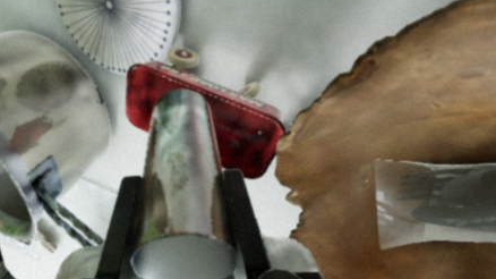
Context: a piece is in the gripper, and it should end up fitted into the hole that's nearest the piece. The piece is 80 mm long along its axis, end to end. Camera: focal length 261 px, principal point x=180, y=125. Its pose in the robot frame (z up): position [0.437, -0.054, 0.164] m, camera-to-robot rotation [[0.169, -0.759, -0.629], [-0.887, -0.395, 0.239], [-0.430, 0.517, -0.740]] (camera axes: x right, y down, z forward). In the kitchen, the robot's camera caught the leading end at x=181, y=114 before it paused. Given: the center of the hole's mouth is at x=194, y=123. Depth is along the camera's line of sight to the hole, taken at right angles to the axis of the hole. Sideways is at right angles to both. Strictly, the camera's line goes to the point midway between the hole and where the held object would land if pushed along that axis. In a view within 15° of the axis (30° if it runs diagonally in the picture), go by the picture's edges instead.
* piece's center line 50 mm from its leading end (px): x=182, y=185
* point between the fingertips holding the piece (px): x=183, y=188
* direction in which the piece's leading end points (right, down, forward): [-0.01, -0.59, 0.81]
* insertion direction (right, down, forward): [0.43, -0.52, 0.74]
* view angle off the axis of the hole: 40°
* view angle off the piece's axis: 34°
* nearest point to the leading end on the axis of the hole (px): x=186, y=133
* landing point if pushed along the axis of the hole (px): x=189, y=105
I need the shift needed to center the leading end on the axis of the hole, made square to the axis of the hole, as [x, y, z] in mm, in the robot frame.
[-11.1, -5.2, 0.0]
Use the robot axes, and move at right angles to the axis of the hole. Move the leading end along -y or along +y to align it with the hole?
-y
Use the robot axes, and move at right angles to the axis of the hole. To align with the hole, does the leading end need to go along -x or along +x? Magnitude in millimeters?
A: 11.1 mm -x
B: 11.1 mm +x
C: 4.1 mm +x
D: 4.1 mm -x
A
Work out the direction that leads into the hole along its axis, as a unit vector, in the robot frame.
[0.00, 0.00, -1.00]
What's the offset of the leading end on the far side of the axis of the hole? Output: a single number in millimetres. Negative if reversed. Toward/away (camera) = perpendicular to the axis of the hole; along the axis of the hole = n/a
-8.7
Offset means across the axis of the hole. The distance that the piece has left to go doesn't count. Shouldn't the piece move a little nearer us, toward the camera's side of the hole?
No
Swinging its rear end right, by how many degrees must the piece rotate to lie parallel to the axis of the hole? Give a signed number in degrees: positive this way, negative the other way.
-23
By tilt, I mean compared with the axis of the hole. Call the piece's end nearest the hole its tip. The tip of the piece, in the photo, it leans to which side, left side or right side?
left
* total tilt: 26°
